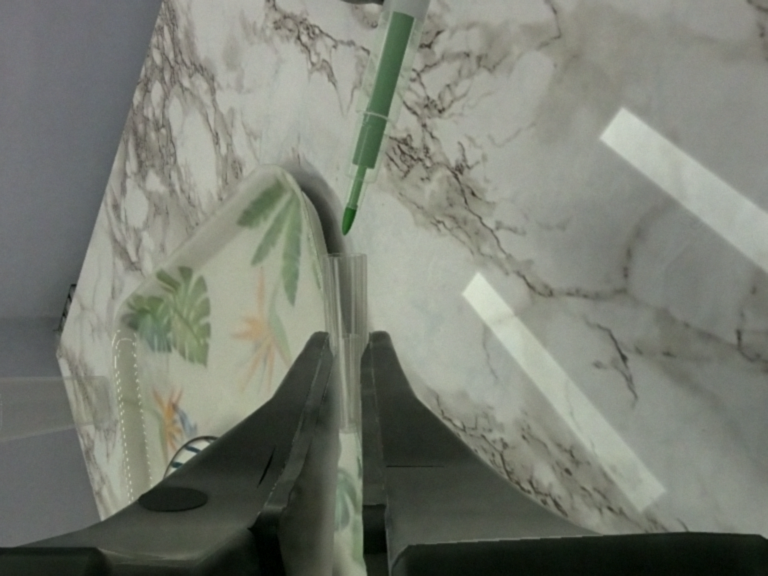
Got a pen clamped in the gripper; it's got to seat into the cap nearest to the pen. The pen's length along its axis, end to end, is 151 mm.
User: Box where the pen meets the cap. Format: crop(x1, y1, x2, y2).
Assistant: crop(260, 140, 430, 310)
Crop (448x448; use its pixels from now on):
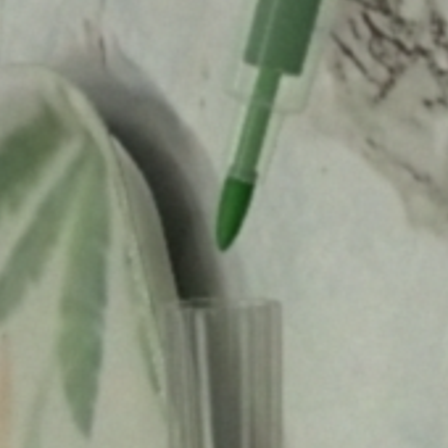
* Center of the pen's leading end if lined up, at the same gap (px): x=219, y=250
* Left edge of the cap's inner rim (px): x=171, y=304
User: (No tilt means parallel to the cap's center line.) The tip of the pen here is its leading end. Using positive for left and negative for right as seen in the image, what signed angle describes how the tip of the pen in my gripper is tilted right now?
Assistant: 17°
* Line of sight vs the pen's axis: 89 degrees
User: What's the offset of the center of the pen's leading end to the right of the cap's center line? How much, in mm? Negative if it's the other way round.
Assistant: 0.1
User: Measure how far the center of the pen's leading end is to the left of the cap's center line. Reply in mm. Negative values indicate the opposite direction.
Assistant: -0.1
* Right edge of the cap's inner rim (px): x=270, y=302
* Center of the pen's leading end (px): x=221, y=251
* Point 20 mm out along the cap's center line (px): x=214, y=68
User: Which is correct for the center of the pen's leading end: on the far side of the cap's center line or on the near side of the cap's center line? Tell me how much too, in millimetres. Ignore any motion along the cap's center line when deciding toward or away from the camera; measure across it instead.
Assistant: Unclear from this view: probably between 11.0 mm to the near side and 1.0 mm to the far side. A closer look or another angle would help.
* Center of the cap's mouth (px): x=221, y=303
